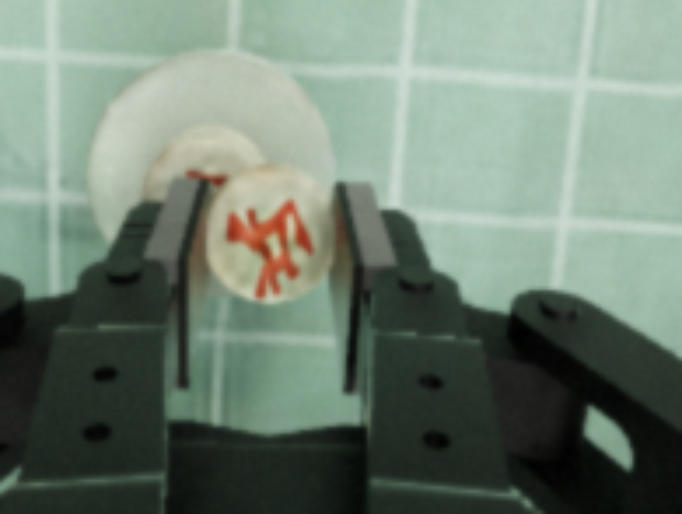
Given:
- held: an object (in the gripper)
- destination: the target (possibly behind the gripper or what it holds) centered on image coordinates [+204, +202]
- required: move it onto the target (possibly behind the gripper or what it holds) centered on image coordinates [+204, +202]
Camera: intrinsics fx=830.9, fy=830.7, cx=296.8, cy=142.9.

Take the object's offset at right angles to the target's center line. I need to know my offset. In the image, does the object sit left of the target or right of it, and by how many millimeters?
Right of it, 13.7 mm
